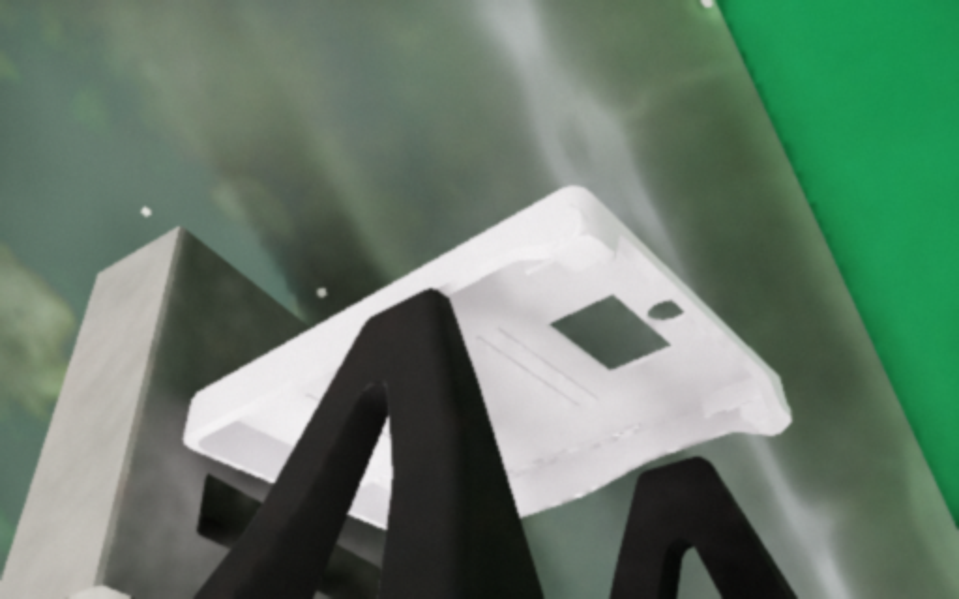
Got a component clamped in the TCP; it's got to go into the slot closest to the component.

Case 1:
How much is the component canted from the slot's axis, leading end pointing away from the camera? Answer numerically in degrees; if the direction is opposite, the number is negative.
9
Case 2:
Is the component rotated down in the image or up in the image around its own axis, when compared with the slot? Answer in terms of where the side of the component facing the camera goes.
Down
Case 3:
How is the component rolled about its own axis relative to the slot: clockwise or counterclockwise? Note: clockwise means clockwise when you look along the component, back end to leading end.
Counterclockwise
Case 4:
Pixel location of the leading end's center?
(319, 481)
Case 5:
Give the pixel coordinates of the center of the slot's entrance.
(328, 567)
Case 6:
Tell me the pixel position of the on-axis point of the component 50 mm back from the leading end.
(513, 399)
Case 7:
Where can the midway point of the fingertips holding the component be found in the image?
(558, 397)
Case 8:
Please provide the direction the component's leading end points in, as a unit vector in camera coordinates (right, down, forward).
[-0.77, 0.40, 0.50]
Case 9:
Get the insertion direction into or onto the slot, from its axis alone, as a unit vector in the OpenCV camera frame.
[-0.85, 0.39, 0.35]
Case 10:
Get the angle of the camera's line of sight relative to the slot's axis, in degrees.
54°
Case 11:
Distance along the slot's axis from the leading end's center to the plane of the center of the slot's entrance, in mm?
5 mm
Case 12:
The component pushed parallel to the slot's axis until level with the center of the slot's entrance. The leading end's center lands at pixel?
(300, 489)
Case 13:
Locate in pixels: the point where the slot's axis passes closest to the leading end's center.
(347, 560)
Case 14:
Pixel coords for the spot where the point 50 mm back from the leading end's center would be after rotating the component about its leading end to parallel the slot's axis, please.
(532, 394)
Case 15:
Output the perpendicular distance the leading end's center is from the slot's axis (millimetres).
17 mm
